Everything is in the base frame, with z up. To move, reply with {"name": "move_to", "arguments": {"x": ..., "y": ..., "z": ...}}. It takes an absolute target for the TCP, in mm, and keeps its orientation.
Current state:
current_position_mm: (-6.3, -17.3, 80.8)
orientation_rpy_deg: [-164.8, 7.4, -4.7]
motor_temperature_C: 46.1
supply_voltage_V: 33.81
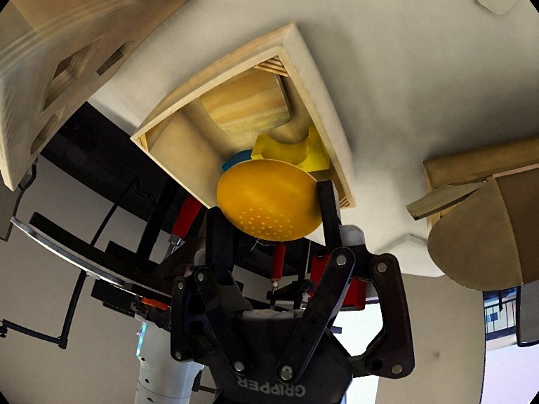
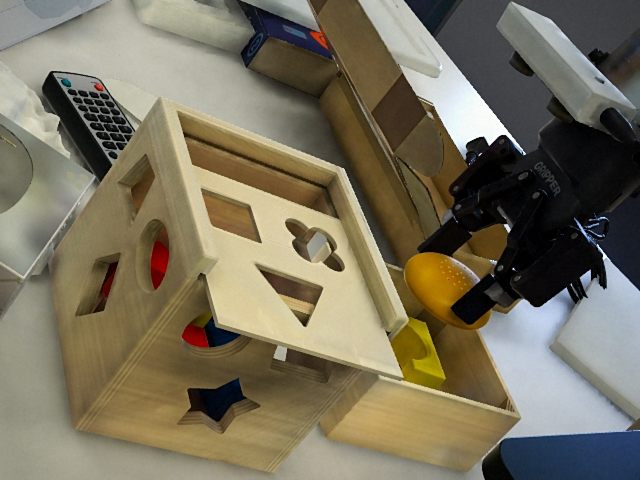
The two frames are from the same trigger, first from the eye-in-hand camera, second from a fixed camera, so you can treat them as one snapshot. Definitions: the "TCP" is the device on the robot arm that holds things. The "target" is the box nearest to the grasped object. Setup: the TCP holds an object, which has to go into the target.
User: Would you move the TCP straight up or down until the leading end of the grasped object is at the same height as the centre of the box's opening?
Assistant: {"name": "move_to", "arguments": {"x": -6.3, "y": -17.3, "z": 62.2}}
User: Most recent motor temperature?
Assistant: 46.1 C
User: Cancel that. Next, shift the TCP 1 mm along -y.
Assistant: {"name": "move_to", "arguments": {"x": -6.3, "y": -18.3, "z": 80.8}}
